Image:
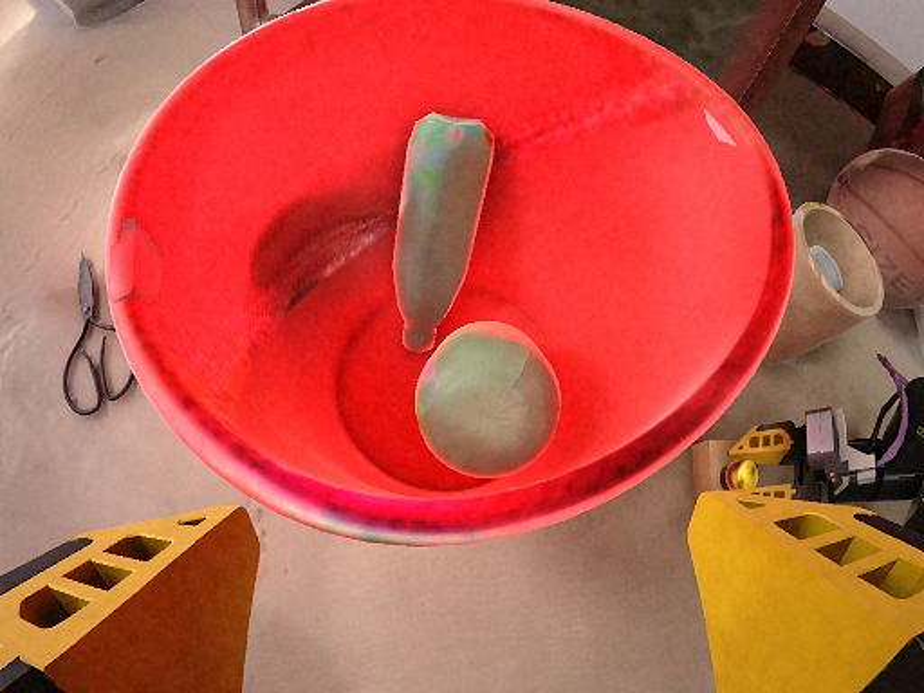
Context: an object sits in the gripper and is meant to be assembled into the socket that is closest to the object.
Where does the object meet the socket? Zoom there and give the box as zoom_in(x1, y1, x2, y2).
zoom_in(630, 360, 820, 550)
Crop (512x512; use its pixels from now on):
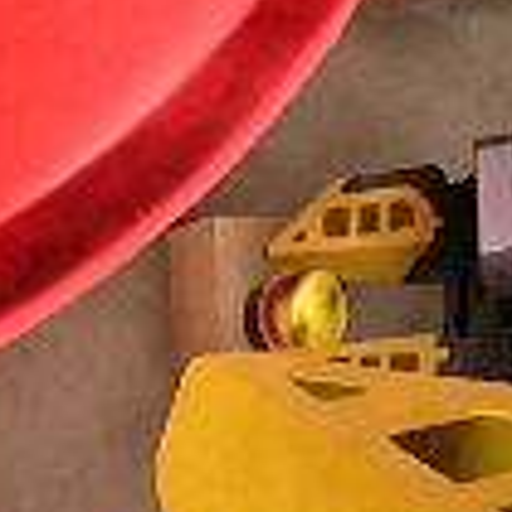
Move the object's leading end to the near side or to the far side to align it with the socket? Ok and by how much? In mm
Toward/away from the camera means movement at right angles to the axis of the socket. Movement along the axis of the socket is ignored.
Can't tell exactly from this view: somewhere between 3 mm to the near side and 7 mm to the far side. I'd look again from closer, or from another side.
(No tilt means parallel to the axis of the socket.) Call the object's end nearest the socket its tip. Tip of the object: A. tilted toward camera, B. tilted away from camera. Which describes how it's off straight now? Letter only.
A
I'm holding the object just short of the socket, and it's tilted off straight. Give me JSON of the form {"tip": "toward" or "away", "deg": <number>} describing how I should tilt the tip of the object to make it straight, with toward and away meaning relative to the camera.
{"tip": "away", "deg": 9}
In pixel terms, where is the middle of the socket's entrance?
[277, 319]
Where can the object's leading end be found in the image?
[288, 315]
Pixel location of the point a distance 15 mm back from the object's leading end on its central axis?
[318, 310]
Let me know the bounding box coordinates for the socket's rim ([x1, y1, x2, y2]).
[242, 277, 310, 363]
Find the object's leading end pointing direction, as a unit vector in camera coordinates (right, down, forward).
[-0.24, 0.32, 0.91]
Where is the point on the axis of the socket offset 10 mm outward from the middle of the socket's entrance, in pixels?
[293, 315]
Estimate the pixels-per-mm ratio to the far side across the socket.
2.1
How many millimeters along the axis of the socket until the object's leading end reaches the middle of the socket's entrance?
Can't tell exactly at this size: roughly 0 to 30 mm. A closer look would help.
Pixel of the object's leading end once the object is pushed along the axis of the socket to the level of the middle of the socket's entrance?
[271, 319]
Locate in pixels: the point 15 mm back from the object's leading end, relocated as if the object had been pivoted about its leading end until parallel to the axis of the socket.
[313, 308]
